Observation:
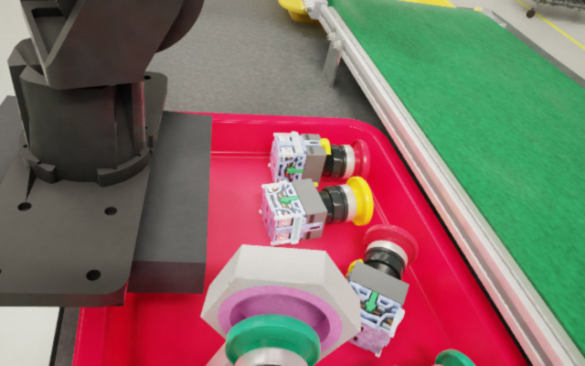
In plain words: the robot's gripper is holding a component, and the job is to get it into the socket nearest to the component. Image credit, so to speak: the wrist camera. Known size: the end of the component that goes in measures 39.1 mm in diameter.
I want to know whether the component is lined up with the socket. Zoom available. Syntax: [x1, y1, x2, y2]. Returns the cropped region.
[160, 156, 370, 366]
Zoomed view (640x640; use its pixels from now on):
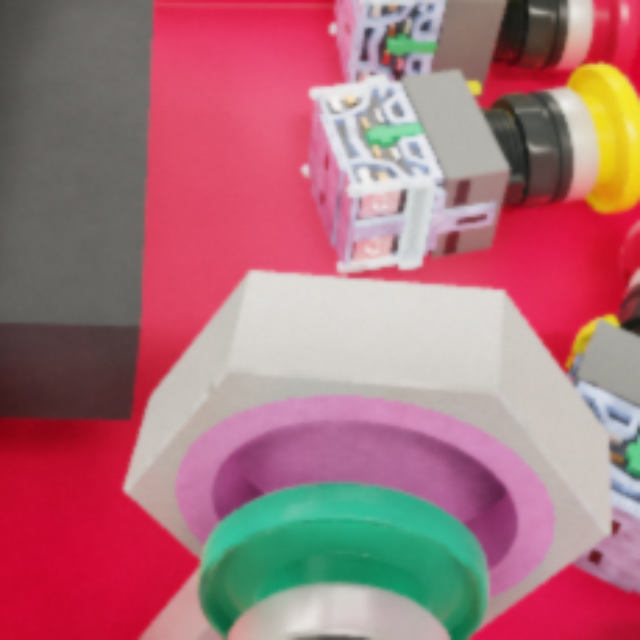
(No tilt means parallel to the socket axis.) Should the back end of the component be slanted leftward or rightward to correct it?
It should be slanted leftward.
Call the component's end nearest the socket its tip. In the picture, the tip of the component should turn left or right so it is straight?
right
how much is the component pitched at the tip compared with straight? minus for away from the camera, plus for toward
-2.1°
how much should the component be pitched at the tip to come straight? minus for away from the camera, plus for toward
+2.1°
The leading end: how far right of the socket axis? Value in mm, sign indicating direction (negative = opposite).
-1.8
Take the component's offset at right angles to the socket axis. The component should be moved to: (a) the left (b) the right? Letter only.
b
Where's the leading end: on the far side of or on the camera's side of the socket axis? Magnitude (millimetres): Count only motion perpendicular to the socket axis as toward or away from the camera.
8.0 mm to the far side
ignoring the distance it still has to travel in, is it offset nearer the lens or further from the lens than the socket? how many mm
further from the lens, 8.0 mm
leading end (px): [345, 550]
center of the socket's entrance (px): [363, 514]
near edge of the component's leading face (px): [355, 472]
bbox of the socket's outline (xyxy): [212, 420, 517, 596]
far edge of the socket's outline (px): [352, 593]
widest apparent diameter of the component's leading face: 256 px
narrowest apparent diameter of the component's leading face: 147 px
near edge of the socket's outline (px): [377, 422]
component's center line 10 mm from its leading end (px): [342, 617]
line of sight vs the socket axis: 57.8°
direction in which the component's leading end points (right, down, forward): [0.02, -0.62, 0.79]
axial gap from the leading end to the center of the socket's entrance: 0.8 mm
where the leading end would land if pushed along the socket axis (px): [346, 544]
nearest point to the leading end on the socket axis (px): [363, 519]
